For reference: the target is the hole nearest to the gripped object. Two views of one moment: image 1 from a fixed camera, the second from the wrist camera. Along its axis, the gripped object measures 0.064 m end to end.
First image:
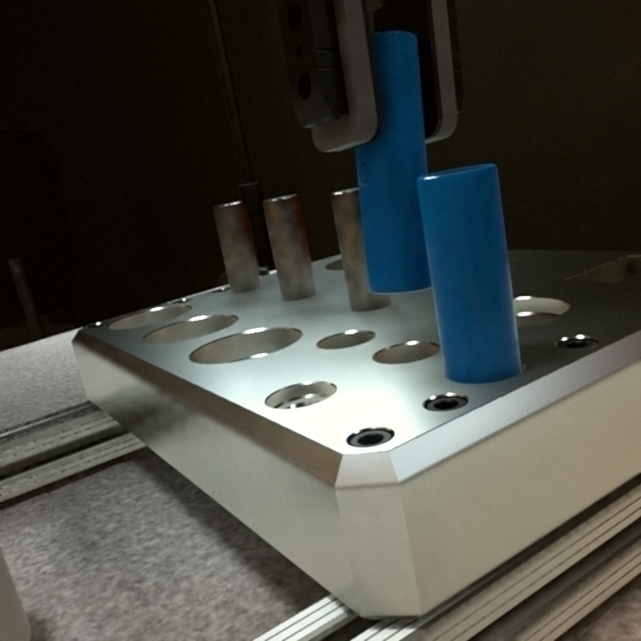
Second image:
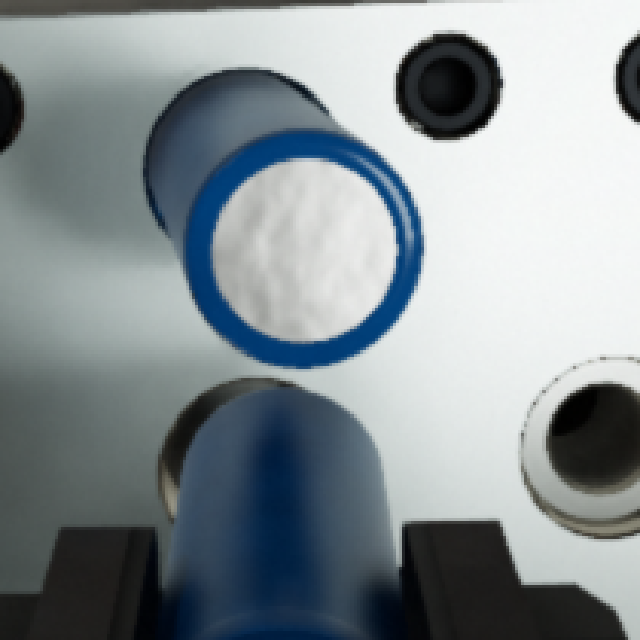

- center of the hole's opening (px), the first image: (406, 352)
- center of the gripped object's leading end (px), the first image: (402, 289)
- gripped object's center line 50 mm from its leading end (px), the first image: (385, 96)
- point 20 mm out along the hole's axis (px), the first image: (394, 283)
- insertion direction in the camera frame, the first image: [0.19, 0.95, 0.23]
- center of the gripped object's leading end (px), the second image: (282, 483)
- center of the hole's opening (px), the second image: (256, 473)
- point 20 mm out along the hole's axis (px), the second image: (278, 528)
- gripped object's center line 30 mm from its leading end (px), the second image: (282, 590)
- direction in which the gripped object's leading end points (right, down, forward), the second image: [0.02, -0.25, 0.97]
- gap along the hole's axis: 0.019 m
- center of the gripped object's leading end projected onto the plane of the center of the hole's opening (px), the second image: (261, 434)
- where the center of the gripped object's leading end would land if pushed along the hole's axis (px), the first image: (413, 355)

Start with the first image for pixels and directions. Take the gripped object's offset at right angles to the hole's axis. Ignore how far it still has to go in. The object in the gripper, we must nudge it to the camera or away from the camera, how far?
Away from the camera, 3 mm.

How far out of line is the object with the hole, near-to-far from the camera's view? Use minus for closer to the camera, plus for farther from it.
-3 mm

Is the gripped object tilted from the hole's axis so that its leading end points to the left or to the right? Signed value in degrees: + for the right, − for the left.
-4

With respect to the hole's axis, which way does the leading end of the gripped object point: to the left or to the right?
left

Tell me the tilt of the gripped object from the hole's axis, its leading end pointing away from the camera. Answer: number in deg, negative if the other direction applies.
-5

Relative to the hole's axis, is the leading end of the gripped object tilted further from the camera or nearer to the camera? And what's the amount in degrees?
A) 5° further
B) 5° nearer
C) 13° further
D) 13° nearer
B
